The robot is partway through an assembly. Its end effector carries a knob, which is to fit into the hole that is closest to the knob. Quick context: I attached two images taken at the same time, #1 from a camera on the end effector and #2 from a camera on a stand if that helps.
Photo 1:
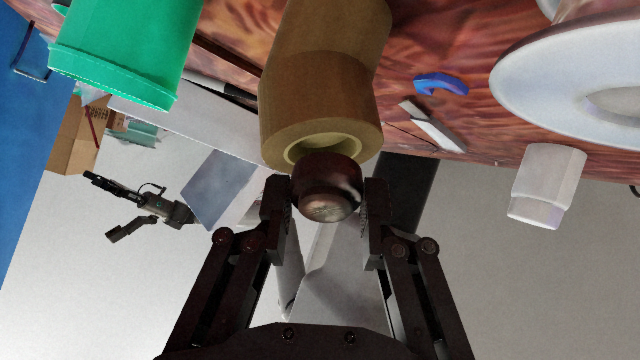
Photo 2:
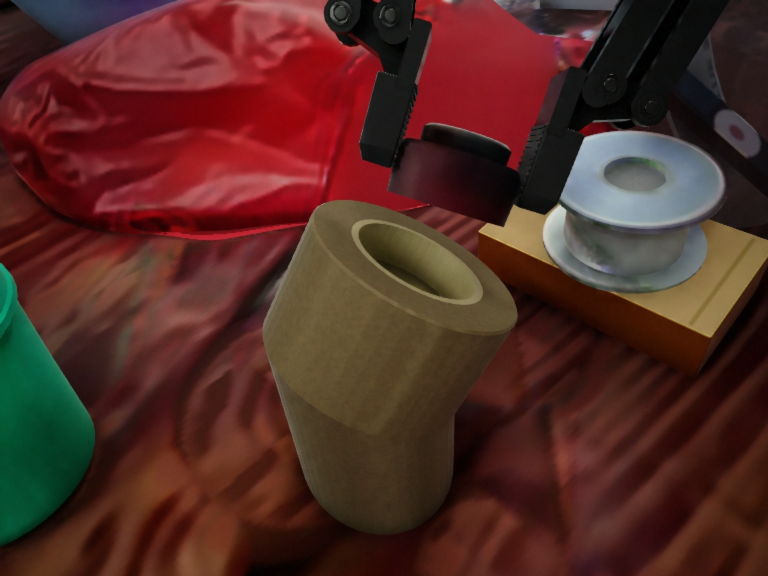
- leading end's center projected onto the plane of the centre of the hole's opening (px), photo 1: [323, 147]
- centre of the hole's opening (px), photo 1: [322, 152]
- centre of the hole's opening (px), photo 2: [418, 259]
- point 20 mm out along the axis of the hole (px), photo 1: [328, 195]
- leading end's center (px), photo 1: [327, 174]
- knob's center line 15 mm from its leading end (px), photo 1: [325, 205]
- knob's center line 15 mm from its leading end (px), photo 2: [465, 146]
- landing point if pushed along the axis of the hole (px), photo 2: [420, 252]

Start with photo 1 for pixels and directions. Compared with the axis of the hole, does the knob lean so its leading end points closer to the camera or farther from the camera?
farther

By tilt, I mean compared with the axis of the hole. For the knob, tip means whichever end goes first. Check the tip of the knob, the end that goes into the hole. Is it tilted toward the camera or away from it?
Away from it

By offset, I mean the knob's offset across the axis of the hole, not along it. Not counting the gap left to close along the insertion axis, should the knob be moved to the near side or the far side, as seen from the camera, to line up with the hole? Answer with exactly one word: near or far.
far

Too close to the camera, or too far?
Too close.

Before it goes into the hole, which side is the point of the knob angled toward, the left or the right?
It's angled toward the right.

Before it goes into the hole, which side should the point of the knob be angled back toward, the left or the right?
It should be angled back toward the left.
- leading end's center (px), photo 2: [444, 208]

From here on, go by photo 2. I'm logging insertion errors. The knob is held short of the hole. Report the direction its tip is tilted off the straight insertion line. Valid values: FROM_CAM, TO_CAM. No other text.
TO_CAM

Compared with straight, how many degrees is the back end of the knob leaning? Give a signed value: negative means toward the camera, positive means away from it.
+15°
